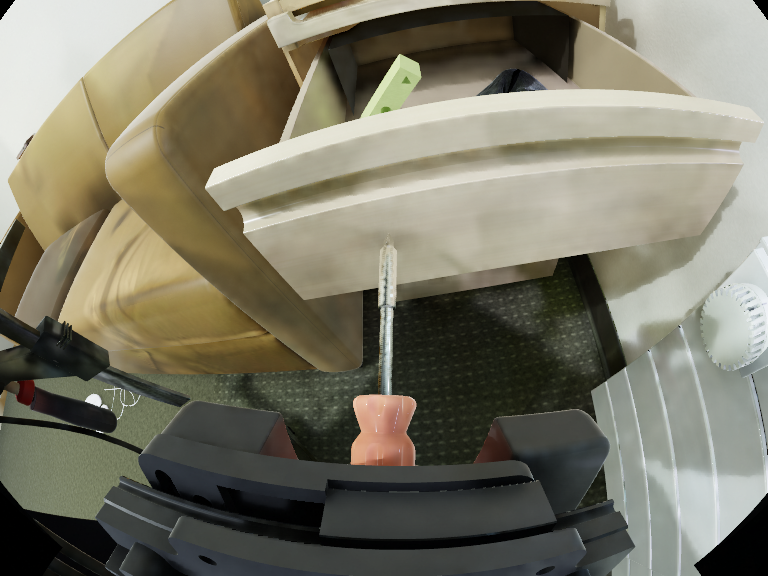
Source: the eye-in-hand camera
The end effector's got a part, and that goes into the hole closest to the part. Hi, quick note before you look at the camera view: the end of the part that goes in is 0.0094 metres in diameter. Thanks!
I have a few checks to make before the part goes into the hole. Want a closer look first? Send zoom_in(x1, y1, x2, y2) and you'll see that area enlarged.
zoom_in(250, 60, 480, 290)
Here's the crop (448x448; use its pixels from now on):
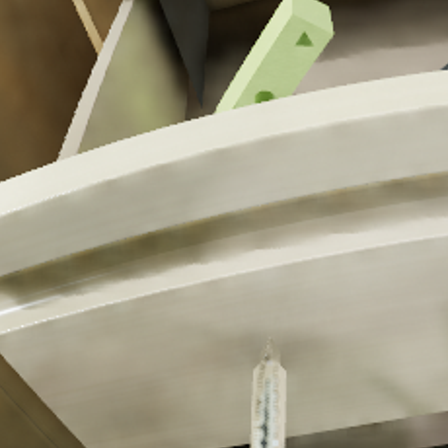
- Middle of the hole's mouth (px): (264, 99)
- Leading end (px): (270, 339)
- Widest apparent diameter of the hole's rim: 22 px
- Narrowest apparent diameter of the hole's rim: 18 px
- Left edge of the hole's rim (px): (253, 99)
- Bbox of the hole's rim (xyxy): [253, 90, 275, 109]
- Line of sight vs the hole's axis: 28 degrees
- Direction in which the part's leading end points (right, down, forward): [0.03, -0.91, 0.41]
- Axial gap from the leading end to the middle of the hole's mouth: 149.9 mm
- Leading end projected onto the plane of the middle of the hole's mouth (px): (275, 99)
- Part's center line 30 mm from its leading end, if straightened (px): (268, 423)
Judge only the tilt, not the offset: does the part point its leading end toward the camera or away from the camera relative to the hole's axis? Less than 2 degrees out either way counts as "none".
Toward
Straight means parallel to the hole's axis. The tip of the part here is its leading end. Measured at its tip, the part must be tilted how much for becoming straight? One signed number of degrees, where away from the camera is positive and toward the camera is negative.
+7°
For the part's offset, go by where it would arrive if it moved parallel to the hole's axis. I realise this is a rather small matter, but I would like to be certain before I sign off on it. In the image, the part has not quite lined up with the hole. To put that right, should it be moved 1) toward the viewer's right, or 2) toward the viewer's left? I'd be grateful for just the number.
2
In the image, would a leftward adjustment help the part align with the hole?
Yes
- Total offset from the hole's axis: 5.1 mm
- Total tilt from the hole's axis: 7 degrees
